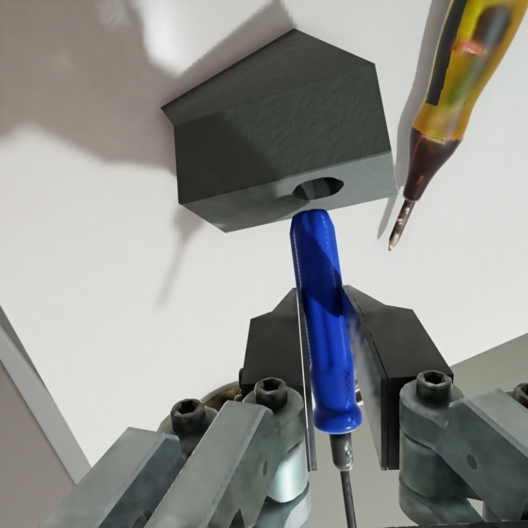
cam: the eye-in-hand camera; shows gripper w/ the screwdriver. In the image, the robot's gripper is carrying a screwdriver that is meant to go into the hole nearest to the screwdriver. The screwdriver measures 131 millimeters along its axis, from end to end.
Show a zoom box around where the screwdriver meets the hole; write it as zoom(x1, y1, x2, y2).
zoom(180, 90, 430, 340)
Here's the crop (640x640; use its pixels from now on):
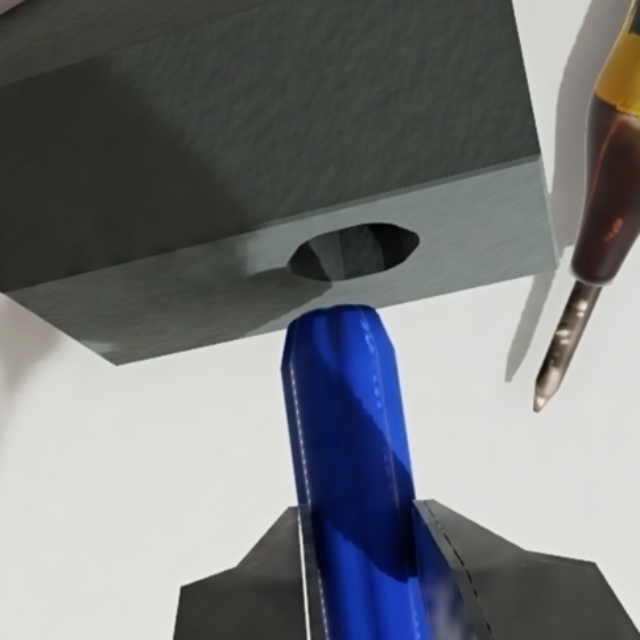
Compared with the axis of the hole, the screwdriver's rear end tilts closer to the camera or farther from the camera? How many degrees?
farther, 11°
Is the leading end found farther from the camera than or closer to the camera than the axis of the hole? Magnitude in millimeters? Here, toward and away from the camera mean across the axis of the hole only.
farther, 2.7 mm
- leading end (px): (331, 310)
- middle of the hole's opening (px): (353, 253)
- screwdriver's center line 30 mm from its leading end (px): (364, 555)
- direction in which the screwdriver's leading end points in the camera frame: [-0.13, -0.99, 0.06]
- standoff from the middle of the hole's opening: 5.7 mm
